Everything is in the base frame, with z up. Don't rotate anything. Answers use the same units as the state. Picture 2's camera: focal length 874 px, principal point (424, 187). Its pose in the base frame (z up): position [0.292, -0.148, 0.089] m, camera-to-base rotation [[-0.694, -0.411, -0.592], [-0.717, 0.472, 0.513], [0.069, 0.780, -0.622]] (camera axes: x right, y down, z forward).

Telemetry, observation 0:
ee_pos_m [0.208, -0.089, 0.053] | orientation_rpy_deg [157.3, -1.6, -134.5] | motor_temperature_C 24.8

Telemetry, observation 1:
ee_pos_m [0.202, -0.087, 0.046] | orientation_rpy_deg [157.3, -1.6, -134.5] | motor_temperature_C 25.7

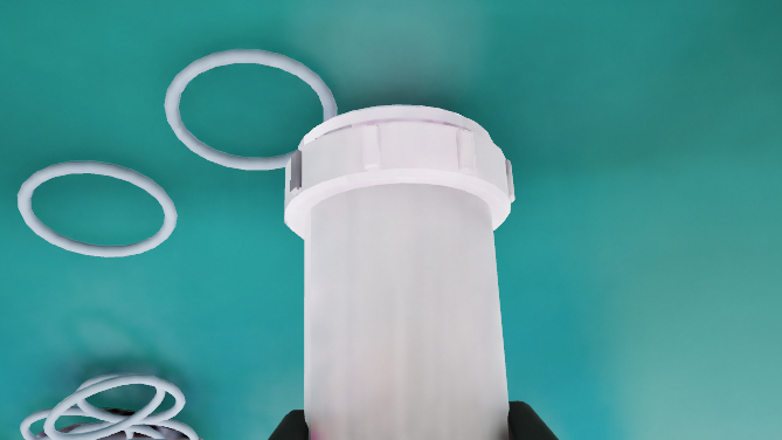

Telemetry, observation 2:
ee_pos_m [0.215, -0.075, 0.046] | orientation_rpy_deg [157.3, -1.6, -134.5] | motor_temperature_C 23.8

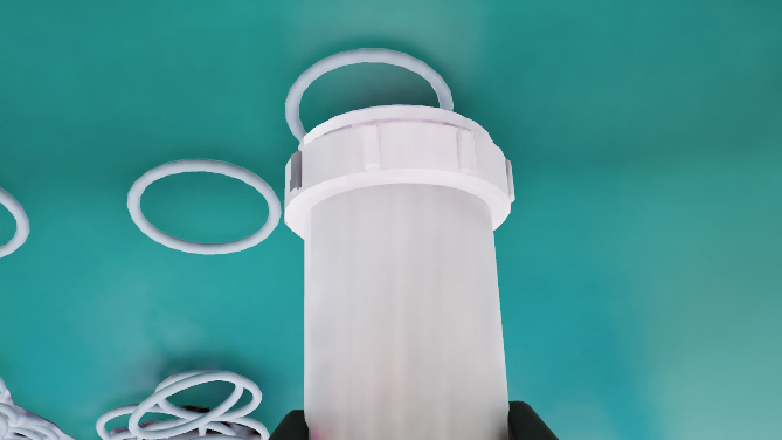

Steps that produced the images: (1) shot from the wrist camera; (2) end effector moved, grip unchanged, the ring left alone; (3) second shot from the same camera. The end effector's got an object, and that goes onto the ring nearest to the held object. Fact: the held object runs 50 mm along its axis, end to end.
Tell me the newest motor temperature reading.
23.8 C
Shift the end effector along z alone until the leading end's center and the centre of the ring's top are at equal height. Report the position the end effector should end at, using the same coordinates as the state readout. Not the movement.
[0.215, -0.075, 0.038]
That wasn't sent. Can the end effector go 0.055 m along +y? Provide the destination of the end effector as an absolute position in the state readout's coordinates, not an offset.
[0.215, -0.020, 0.046]
